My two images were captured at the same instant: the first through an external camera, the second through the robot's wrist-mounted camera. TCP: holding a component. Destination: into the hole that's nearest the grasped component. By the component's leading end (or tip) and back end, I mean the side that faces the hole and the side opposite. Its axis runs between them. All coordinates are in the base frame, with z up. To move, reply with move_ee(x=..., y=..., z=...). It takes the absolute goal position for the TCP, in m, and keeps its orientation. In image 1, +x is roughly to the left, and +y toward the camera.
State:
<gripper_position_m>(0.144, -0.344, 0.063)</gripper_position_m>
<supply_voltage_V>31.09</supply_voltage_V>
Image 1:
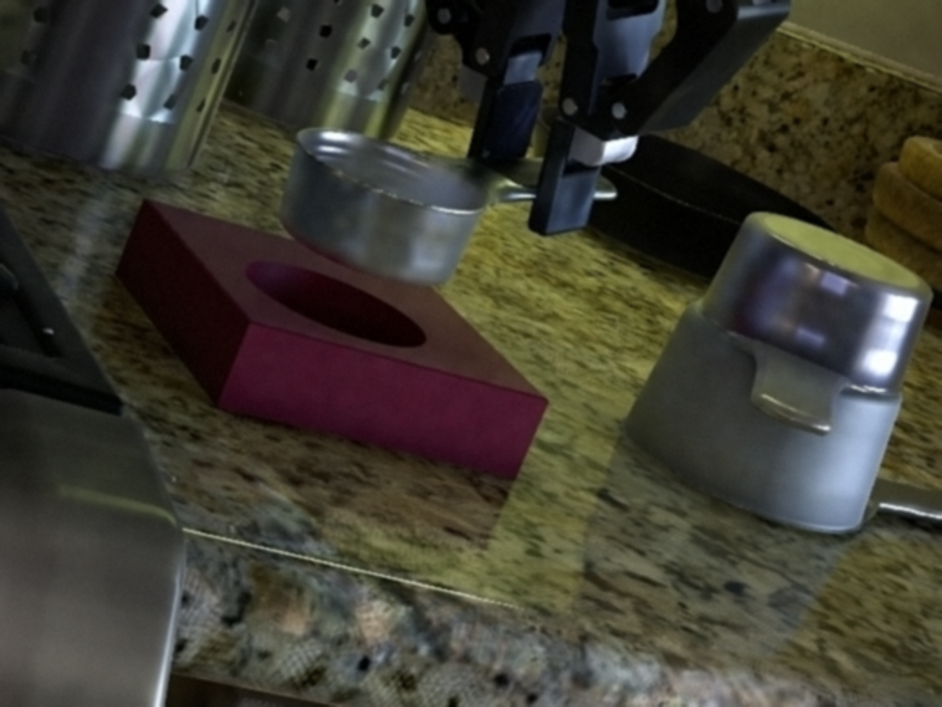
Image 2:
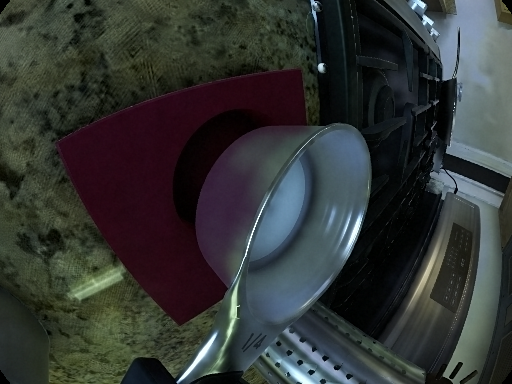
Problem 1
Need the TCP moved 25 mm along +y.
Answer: move_ee(x=0.144, y=-0.319, z=0.063)
